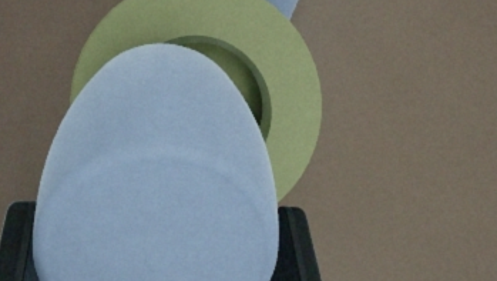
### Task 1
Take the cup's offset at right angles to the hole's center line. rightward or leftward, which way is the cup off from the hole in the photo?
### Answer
leftward
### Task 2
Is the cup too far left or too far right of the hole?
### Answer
left
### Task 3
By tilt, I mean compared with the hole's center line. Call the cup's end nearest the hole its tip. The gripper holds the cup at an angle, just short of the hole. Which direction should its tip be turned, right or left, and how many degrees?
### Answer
Right, 6.3 degrees
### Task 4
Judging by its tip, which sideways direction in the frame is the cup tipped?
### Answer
Left
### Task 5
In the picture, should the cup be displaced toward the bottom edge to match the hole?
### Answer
No
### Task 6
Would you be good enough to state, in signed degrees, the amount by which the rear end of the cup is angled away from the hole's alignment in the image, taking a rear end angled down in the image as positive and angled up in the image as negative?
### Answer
+8.0°
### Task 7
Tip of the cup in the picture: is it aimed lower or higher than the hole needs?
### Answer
higher
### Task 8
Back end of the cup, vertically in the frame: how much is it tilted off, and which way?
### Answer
8.0°, down
